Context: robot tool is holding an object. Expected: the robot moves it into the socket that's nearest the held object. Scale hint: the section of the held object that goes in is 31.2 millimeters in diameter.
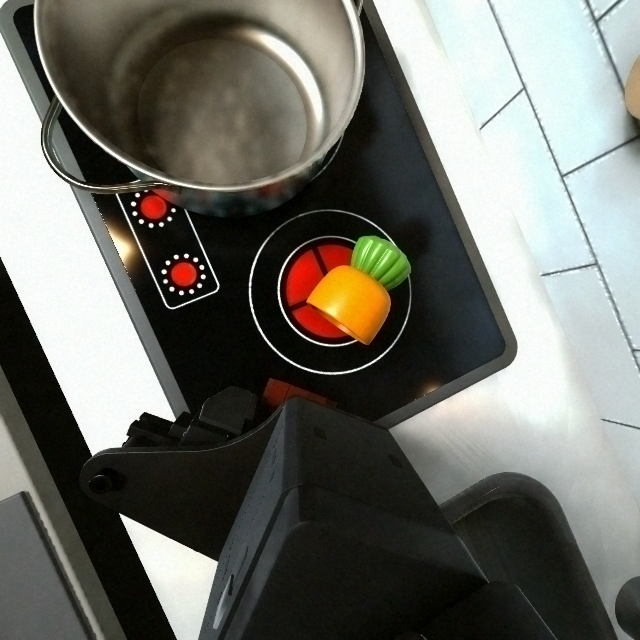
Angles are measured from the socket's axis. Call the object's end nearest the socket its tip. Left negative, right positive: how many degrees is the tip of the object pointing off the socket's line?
-14.7°

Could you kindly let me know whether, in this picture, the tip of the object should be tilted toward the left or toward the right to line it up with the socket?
The tip should be tilted toward the right.

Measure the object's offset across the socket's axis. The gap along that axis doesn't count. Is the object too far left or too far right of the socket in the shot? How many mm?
Right, 5.3 mm

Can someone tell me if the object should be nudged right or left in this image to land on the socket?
It should be nudged left.

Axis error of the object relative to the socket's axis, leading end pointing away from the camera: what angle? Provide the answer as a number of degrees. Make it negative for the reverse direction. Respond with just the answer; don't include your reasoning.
+10.8

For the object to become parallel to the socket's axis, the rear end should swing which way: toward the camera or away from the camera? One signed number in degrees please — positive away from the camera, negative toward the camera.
+10.8
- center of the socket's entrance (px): (336, 323)
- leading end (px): (303, 390)
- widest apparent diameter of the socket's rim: 68 px
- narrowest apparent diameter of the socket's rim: 4 px
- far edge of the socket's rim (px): (336, 325)
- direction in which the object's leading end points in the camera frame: [0.35, -0.91, 0.24]
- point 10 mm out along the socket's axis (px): (325, 340)
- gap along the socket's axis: 33.4 mm
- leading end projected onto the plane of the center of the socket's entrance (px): (347, 328)
